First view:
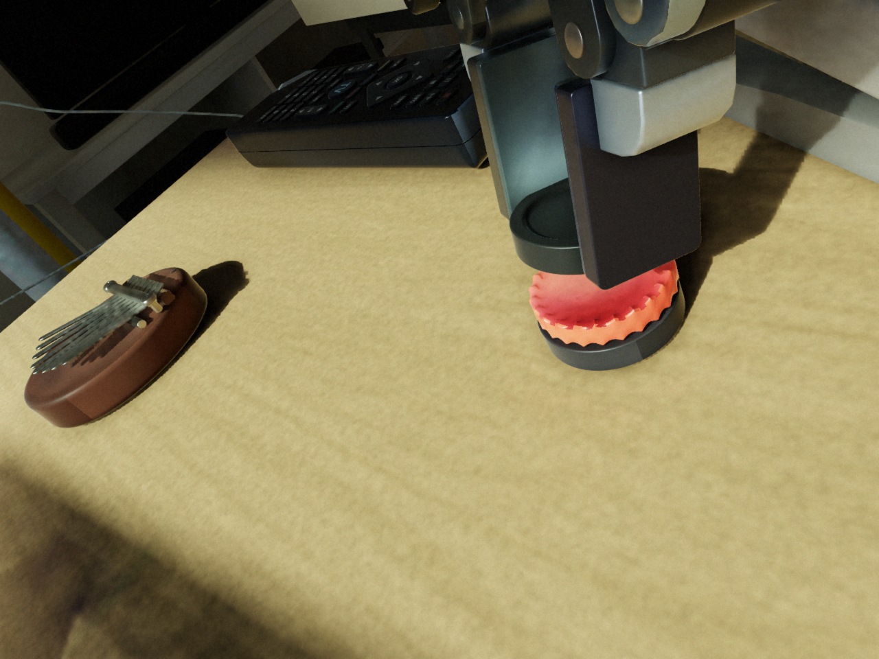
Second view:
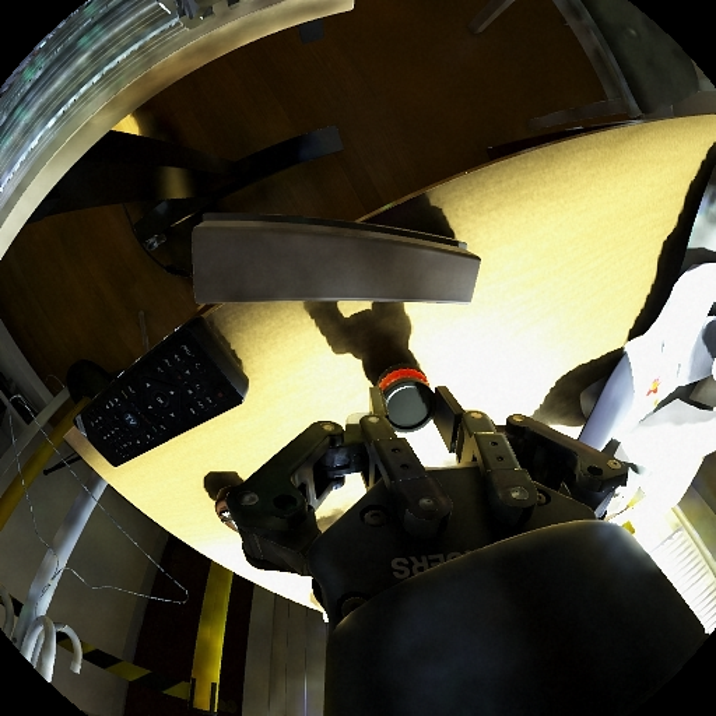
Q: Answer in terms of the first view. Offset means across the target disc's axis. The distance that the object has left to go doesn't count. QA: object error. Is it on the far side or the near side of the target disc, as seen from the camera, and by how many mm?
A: Far side, 2 mm
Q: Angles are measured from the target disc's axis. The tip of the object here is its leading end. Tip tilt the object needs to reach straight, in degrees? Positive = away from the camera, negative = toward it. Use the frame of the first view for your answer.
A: +5°
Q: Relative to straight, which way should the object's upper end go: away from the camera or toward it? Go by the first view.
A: Its upper end should go toward the camera.
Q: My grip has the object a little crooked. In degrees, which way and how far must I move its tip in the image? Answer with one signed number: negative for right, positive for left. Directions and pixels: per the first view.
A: -10°
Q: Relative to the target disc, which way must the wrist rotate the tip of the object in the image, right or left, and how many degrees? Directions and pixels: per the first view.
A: Right, 10 degrees
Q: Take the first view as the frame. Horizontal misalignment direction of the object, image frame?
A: right
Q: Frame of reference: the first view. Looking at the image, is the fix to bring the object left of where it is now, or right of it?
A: The fix is to bring it left.
